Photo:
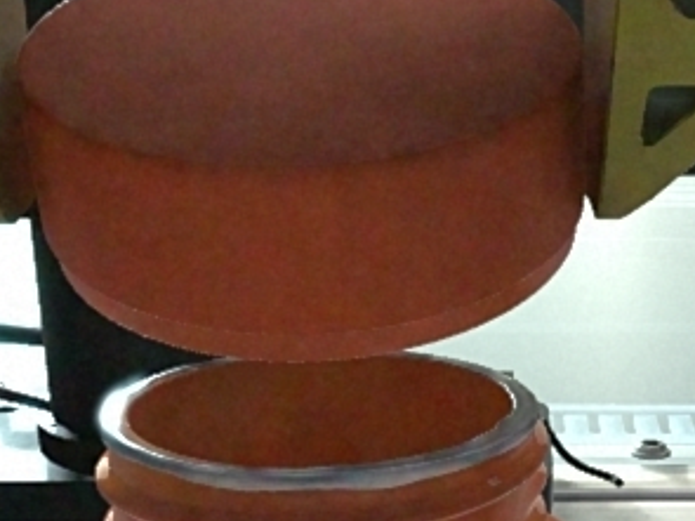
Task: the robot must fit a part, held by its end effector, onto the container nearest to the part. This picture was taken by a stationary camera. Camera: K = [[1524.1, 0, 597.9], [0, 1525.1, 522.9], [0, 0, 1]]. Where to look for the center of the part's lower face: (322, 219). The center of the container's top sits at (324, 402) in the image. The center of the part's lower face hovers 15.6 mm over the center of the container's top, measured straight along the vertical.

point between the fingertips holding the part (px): (317, 206)
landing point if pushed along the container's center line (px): (330, 373)
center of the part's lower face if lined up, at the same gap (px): (316, 239)
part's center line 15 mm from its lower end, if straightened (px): (315, 60)
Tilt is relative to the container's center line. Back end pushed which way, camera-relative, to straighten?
Away from the camera.
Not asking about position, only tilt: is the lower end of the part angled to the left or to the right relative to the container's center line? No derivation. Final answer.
right
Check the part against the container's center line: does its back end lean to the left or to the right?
left
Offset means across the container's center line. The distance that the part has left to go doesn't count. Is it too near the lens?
No
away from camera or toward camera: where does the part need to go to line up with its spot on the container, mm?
toward camera, 10.0 mm
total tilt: 18°
